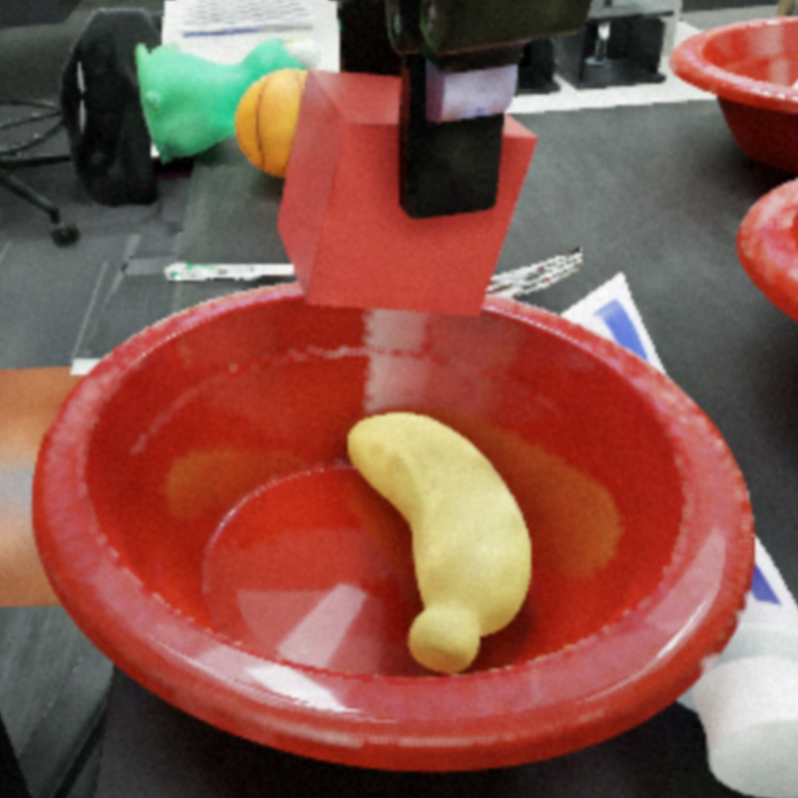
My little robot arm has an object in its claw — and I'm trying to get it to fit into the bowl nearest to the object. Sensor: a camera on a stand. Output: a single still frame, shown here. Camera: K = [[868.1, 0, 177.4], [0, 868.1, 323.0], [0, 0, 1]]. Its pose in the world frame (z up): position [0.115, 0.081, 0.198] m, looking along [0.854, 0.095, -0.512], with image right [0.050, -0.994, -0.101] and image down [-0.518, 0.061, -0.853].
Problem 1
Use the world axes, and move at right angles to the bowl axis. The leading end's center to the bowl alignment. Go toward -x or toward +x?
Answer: -x

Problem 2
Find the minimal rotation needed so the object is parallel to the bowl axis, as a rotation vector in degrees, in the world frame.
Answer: [-14, -2, 0]

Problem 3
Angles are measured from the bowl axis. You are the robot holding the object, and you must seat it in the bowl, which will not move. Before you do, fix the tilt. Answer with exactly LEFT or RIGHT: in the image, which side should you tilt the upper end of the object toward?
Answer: LEFT

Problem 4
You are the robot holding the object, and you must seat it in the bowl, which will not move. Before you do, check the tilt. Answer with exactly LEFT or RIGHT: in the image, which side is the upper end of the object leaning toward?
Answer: RIGHT

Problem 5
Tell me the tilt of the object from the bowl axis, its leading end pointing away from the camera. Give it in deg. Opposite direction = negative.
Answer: -4

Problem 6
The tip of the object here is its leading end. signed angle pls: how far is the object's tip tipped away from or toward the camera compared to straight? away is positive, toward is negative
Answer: -4°

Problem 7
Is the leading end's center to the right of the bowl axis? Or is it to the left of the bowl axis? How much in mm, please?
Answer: Right, 0.1 mm

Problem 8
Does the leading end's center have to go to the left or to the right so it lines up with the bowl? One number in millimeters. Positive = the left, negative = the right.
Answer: 0.1

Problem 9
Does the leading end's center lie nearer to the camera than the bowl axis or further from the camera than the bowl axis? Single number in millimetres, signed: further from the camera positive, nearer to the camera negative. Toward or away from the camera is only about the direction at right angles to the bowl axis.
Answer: 35.0

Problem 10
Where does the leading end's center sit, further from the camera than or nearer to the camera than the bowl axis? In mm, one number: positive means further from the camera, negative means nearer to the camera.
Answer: 35.0

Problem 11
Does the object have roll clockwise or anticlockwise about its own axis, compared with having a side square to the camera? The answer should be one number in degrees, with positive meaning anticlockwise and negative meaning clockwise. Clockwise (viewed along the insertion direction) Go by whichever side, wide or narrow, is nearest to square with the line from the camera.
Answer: 21

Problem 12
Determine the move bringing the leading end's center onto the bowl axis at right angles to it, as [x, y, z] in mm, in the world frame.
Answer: [-34.6, 5.1, 0.0]
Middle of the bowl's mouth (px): [367, 431]
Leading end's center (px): [370, 269]
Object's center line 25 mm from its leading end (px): [393, 185]
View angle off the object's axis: 67°
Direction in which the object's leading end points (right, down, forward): [-0.14, 0.86, 0.49]
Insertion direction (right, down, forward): [0.10, 0.85, 0.51]
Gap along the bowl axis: 29.7 mm
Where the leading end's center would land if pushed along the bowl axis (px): [369, 357]
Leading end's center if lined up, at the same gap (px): [369, 336]
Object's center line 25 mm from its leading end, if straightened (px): [371, 185]
